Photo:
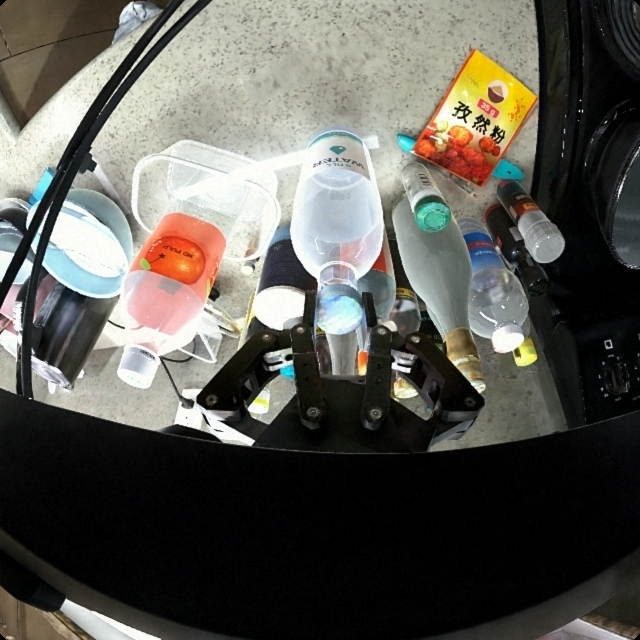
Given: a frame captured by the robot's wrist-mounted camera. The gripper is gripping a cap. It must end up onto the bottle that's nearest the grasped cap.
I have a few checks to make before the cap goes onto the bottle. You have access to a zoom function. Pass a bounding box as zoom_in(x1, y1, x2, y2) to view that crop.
zoom_in(300, 240, 400, 340)
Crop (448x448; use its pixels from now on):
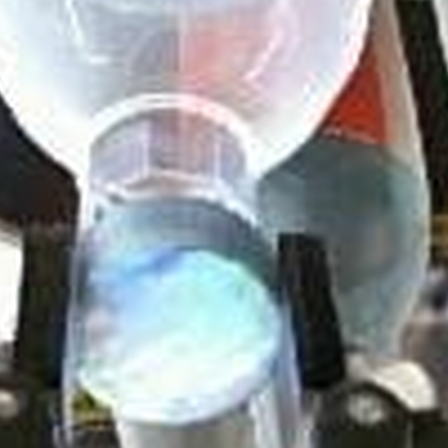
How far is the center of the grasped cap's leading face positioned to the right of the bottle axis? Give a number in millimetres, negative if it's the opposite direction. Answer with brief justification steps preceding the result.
Leading end at (172, 285), bottle at (166, 231)
Gap along the axis ≈ 6.0 mm
Pushed straight on, it lands at (173, 256)
Its miss has a component of 6.5 px right
Scale that way ≈ 6.49 px/mm
Offset = 6.5 / 6.49 = 1.0 mm
Answer: +1.0
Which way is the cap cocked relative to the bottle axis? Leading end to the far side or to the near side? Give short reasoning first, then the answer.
Leading end at (172, 285)
10 mm back along its center line: (173, 323)
If it were straight, that would be at (172, 336)
The difference has a component of 11.2 px to the near side
At about 4.26 px/mm, that's 11.2 / 4.26 = 2.6 mm
Its tail end leans asin(2.6 / 10) = 15° that way, so its leading end points to the far side
Answer: Far side
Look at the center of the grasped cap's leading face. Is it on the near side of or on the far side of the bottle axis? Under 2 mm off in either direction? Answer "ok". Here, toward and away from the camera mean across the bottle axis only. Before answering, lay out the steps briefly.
Leading end at (172, 285), bottle at (166, 231)
Gap along the axis ≈ 6.0 mm
Pushed straight on, it lands at (173, 256)
Its miss has a component of 25.3 px to the far side
Scale that way ≈ 4.39 px/mm
Offset = 25.3 / 4.39 = 5.8 mm
Answer: Far side
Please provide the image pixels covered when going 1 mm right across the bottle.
6.6
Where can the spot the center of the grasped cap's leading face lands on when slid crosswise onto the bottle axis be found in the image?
(166, 260)
